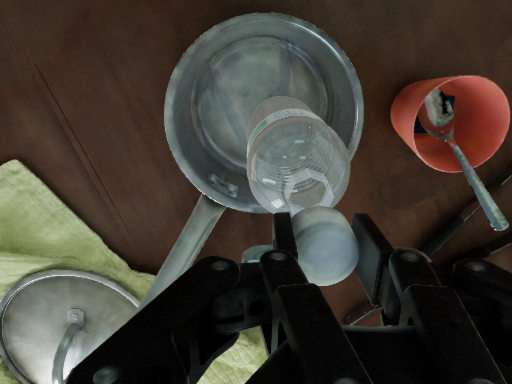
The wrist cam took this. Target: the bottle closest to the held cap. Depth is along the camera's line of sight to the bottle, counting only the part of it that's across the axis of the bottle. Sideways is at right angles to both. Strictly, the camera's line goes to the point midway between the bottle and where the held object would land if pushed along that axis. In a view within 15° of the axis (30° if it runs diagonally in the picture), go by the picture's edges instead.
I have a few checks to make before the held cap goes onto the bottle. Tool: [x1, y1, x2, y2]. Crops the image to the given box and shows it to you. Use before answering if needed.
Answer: [250, 150, 380, 280]
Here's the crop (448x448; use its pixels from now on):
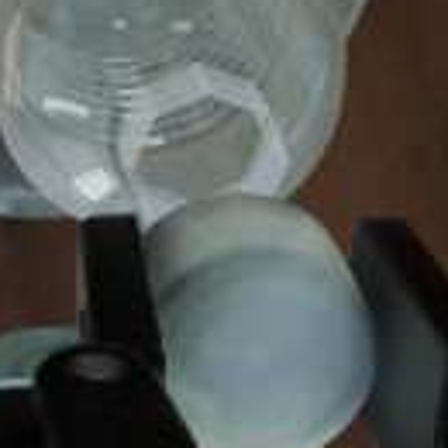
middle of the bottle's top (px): (206, 165)
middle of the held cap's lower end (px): (230, 300)
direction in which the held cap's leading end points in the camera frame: [-0.02, -0.34, 0.94]
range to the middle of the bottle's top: 20.6 cm
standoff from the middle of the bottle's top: 33.5 mm
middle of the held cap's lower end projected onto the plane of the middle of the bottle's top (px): (194, 201)
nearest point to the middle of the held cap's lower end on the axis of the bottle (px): (246, 259)
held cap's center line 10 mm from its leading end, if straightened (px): (244, 337)

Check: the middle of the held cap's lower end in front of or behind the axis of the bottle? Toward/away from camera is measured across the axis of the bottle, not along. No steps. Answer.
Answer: behind

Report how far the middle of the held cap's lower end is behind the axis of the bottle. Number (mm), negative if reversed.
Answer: 4.6
